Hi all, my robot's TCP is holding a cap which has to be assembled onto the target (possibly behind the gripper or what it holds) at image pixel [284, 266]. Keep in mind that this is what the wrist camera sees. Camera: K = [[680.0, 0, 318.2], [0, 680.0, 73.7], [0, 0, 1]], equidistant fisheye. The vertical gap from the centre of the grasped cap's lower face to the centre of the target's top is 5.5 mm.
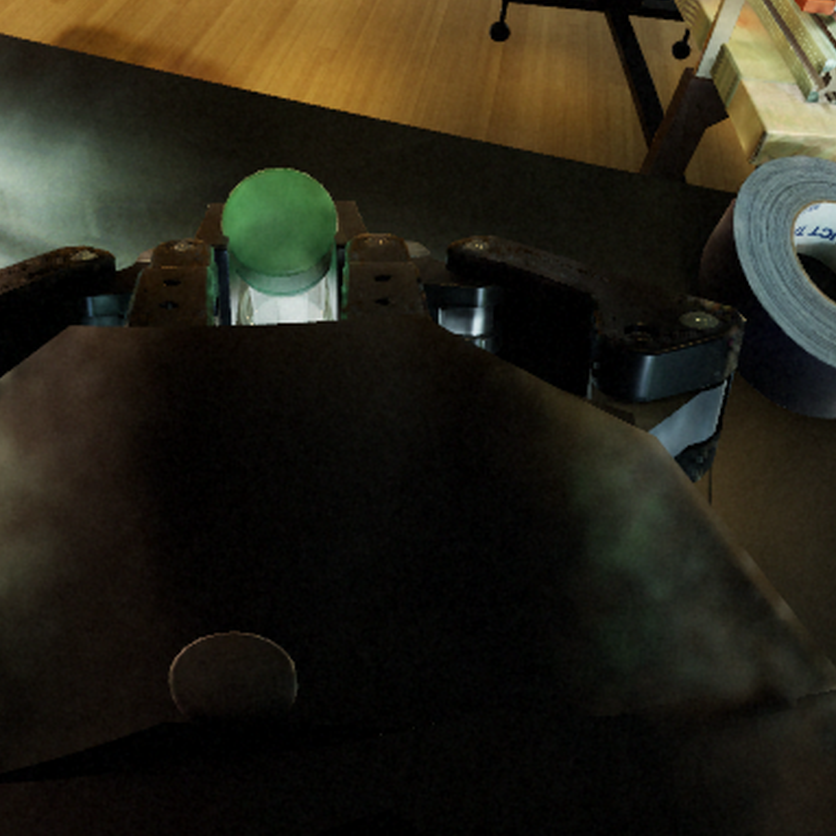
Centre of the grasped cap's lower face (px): (282, 249)
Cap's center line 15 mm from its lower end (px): (280, 230)
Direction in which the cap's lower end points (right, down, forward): [-0.02, 0.51, 0.86]
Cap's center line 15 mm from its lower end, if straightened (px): (280, 210)
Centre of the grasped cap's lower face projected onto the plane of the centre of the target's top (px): (283, 261)
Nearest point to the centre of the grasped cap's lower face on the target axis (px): (283, 254)
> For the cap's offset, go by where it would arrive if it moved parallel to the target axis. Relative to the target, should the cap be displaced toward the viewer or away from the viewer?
Toward the viewer
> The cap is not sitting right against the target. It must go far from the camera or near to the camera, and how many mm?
Near to the camera, by 1.6 mm.
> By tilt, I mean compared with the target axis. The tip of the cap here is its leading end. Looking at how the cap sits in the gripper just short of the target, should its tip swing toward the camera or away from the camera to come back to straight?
Its tip should swing 20° toward the camera.
